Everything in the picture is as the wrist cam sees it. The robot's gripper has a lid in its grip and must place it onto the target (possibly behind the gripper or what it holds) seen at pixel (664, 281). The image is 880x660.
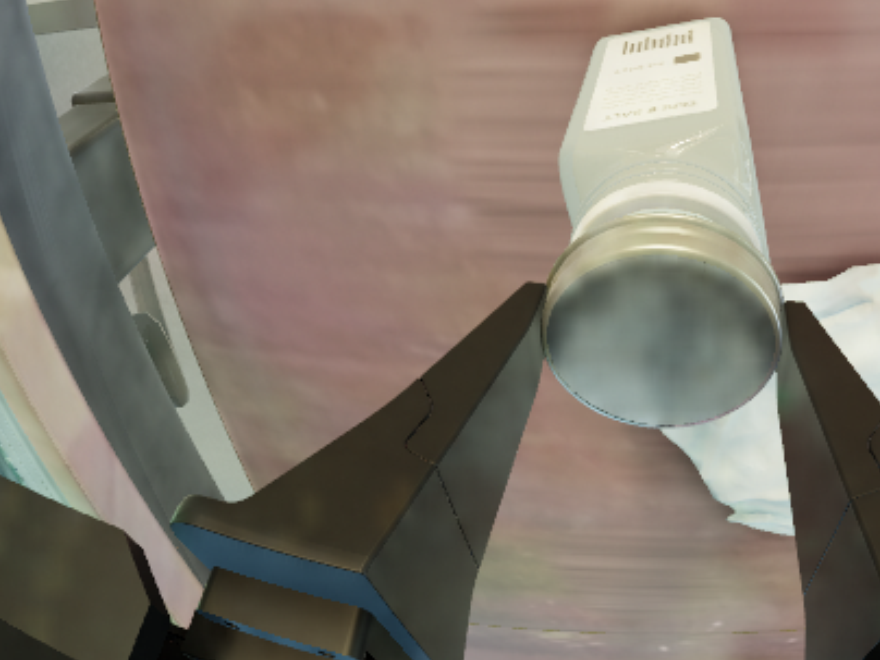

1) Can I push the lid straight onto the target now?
Yes. It's lined up and straight, so push it straight on.
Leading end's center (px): (663, 311)
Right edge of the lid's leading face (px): (783, 315)
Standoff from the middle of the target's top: 10 mm
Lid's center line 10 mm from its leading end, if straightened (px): (662, 344)
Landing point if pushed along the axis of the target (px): (664, 281)
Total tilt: 2 degrees
